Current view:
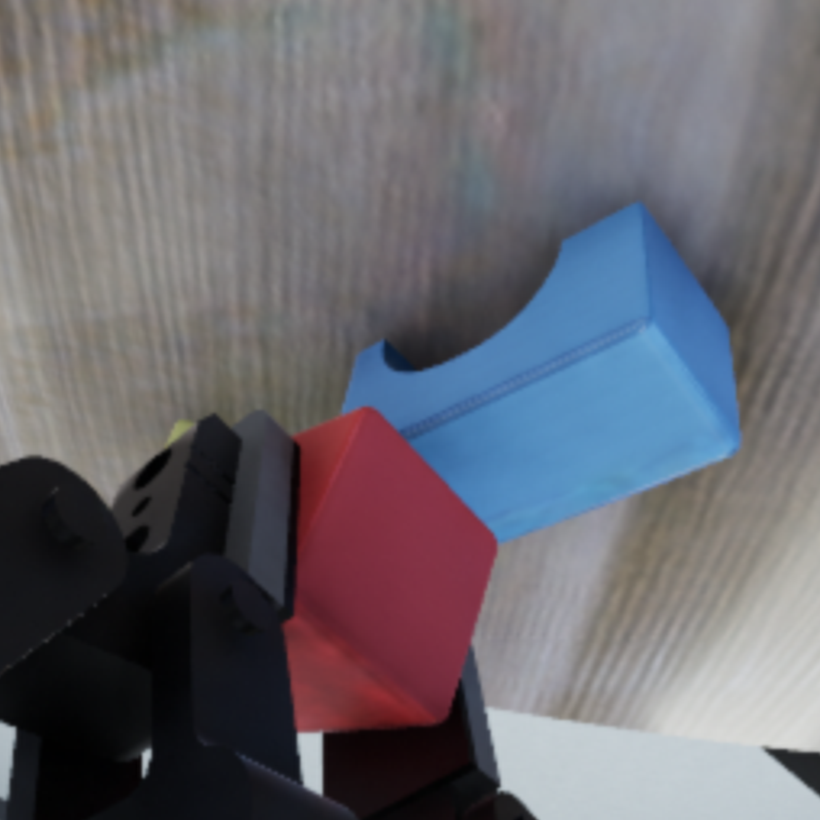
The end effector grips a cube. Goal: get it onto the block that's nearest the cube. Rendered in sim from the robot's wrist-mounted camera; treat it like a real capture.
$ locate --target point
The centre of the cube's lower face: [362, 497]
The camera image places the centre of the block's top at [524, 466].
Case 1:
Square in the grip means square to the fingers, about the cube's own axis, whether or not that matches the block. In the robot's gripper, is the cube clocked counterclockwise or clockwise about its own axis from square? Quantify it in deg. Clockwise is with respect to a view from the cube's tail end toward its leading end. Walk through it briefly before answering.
Across its leading end, its midline runs from [293, 428] to [425, 559]
Square in the fingers, that would run from [293, 427] to [425, 559]
So it's rolled about 0°
=> 0°
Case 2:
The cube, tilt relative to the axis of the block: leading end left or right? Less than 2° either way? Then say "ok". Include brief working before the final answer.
Leading end at [362, 497]
20 mm back along its center line: [312, 611]
If it were straight, that would be at [330, 614]
The difference has a component of 18.8 px left
At about 7.76 px/mm, that's 18.8 / 7.76 = 2.4 mm
Its tail end leans asin(2.4 / 20) = 7° that way, so its leading end points right
=> Right
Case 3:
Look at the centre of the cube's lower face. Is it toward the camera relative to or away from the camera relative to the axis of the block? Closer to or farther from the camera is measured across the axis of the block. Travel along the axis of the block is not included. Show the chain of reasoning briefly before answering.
Leading end at [362, 497], block at [524, 466]
Gap along the axis ≈ 14.2 mm
Pushed straight on, it lands at [381, 426]
Its miss has a component of 12.9 px toward the camera
Scale that way ≈ 4.5 px/mm
Offset = 12.9 / 4.5 = 2.9 mm
=> Toward
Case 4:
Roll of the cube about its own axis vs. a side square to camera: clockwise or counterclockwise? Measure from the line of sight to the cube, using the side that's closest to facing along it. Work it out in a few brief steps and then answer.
Across its leading end, its midline runs from [293, 428] to [425, 559]
Square to the camera, that would run from [267, 455] to [457, 538]
So it's rolled about 33° clockwise
=> Clockwise
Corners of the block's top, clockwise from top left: [320, 473], [647, 318], [745, 456], [433, 572]
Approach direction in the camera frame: [0.22, -0.69, 0.69]
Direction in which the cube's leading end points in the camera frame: [0.34, -0.68, 0.65]
